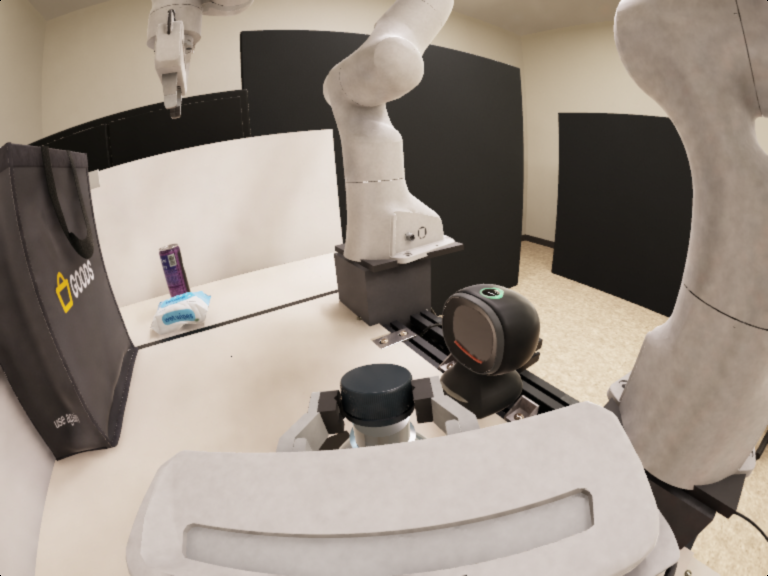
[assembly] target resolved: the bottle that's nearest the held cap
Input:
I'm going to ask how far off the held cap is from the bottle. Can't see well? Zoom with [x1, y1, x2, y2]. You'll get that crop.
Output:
[330, 360, 440, 470]
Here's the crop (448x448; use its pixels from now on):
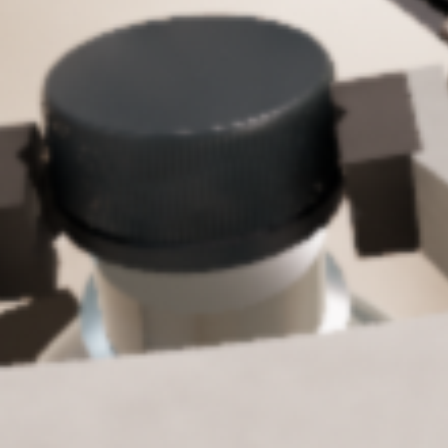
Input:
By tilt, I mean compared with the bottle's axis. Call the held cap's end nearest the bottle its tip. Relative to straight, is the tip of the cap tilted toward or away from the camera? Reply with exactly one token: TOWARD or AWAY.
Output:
TOWARD
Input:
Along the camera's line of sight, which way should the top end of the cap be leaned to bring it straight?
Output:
Toward the camera
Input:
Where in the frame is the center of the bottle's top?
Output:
(205, 225)
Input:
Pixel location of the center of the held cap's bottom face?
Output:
(199, 194)
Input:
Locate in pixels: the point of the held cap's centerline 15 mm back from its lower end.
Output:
(188, 95)
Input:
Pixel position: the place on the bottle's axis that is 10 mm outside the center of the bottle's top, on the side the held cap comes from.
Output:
(200, 173)
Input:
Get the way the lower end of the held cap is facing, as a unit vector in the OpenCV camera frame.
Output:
[0.09, 0.98, 0.16]
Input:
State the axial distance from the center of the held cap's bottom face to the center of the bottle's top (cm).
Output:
0.6 cm
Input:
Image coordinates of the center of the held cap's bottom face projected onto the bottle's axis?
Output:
(202, 192)
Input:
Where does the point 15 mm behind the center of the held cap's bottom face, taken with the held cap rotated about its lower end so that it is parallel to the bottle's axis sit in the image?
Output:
(191, 110)
